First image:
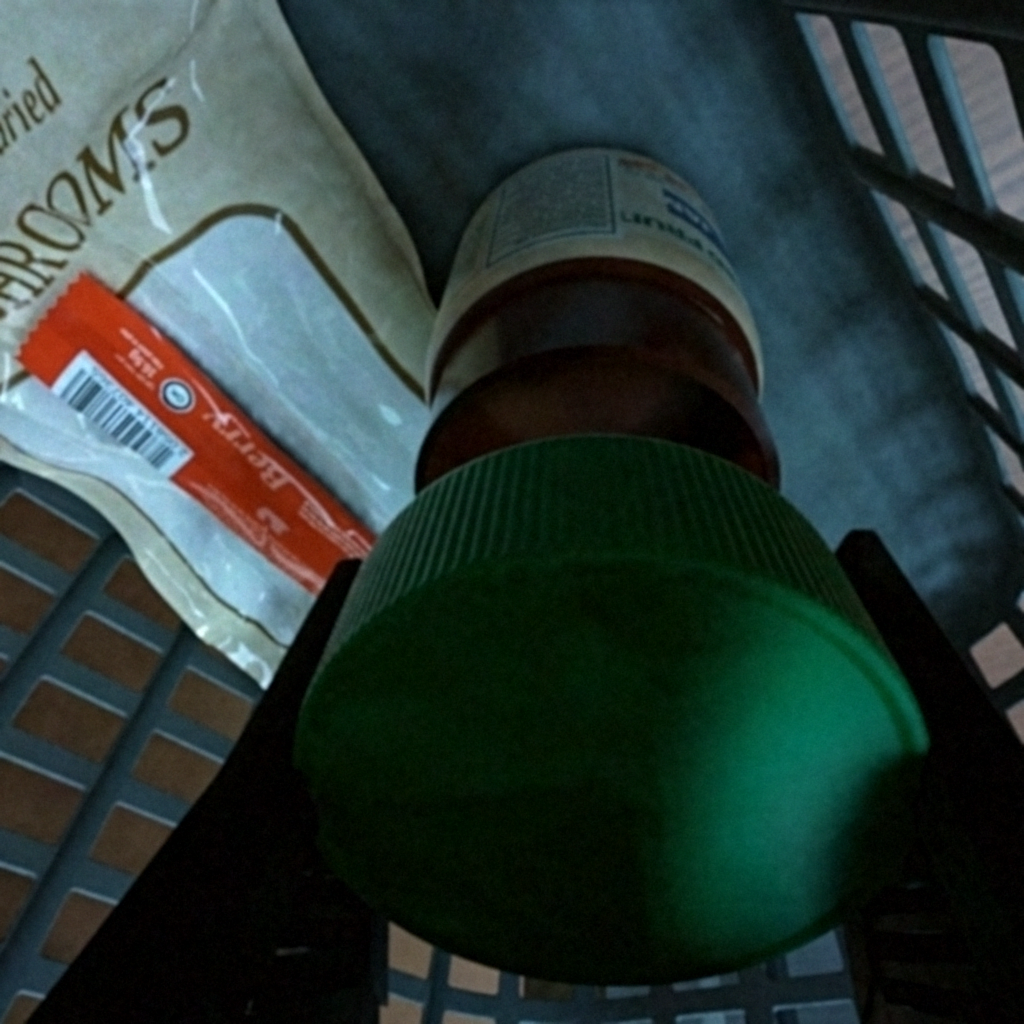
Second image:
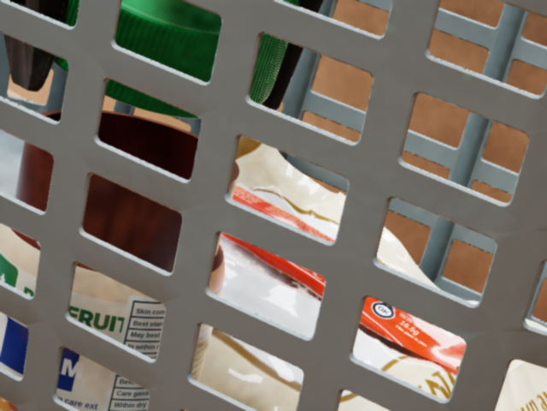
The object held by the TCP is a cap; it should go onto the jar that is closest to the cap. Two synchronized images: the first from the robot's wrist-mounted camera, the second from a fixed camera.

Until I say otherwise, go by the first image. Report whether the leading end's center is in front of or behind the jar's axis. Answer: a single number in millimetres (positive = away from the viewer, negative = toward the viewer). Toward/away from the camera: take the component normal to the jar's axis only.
4.1
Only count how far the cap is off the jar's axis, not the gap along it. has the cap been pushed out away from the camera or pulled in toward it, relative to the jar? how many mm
pushed out away from the camera, 4.1 mm
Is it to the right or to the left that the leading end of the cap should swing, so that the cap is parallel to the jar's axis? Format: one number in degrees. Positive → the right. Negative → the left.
0.9
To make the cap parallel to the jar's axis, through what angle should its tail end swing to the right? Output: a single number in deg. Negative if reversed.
-0.9
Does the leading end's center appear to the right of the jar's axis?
no
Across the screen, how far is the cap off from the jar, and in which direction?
0.7 mm to the left
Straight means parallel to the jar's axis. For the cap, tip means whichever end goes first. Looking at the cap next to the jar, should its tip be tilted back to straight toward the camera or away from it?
Its tip should be tilted back toward the camera.
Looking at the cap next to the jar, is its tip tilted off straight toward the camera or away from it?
Its tip is tilted off away from the camera.
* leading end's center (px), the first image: [591, 663]
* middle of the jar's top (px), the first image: [591, 506]
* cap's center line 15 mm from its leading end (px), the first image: [595, 748]
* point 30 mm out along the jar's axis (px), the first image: [596, 661]
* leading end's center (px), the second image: [153, 45]
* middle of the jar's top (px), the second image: [134, 146]
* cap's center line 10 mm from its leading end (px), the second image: [163, 14]
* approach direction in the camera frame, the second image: [-0.24, 0.91, 0.33]
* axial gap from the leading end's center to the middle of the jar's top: 27.4 mm
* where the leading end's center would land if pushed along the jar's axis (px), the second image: [131, 141]
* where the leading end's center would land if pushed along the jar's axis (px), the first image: [588, 524]
